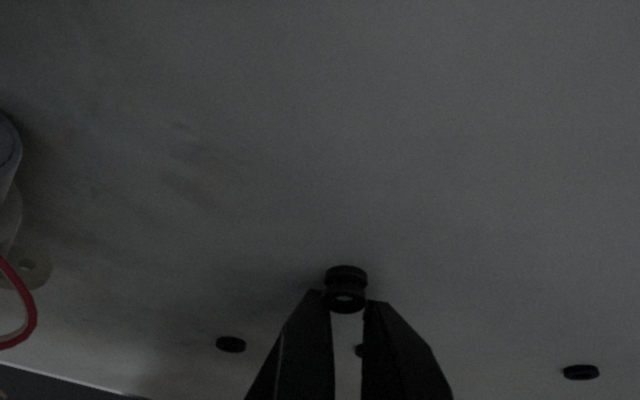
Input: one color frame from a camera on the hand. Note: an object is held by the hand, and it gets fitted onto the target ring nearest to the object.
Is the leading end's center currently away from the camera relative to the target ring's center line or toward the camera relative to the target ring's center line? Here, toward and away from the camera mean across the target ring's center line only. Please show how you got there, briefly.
Leading end at (344, 294), target ring at (345, 283)
Gap along the axis ≈ 1.7 mm
Pushed straight on, it lands at (344, 287)
Its miss has a component of 3.3 px away from the camera
Scale that way ≈ 2.1 px/mm
Offset = 3.3 / 2.1 = 1.6 mm
Final answer: away

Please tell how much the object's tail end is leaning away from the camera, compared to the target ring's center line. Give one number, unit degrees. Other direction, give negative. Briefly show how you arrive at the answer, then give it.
Leading end at (344, 294)
10 mm back along its center line: (343, 337)
If it were straight, that would be at (342, 340)
The difference has a component of 2.1 px toward the camera
At about 1.78 px/mm, that's 2.1 / 1.78 = 1.2 mm
Its tail end leans asin(1.2 / 10) = 7° that way, so its leading end points away from the camera
Final answer: -7

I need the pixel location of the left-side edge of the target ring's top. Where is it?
(323, 282)

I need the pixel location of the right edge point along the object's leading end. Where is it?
(366, 295)

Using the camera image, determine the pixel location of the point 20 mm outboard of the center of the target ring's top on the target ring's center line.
(341, 381)

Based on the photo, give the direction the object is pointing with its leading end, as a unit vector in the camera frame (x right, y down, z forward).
[0.06, -0.71, 0.71]
